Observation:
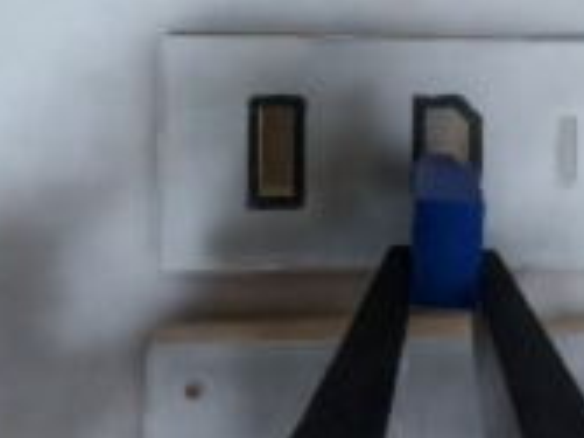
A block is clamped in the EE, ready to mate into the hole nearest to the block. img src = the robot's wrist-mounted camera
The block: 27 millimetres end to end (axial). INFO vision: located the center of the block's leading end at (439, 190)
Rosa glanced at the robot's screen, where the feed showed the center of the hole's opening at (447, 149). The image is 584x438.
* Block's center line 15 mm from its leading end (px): (442, 223)
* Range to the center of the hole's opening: 15.0 cm
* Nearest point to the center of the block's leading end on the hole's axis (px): (450, 151)
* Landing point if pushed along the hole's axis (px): (436, 187)
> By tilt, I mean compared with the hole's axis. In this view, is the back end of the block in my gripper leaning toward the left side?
Yes
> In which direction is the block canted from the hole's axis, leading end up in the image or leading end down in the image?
Up
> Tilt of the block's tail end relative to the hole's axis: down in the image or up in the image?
Down
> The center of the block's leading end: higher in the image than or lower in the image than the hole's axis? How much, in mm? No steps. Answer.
8.2 mm lower
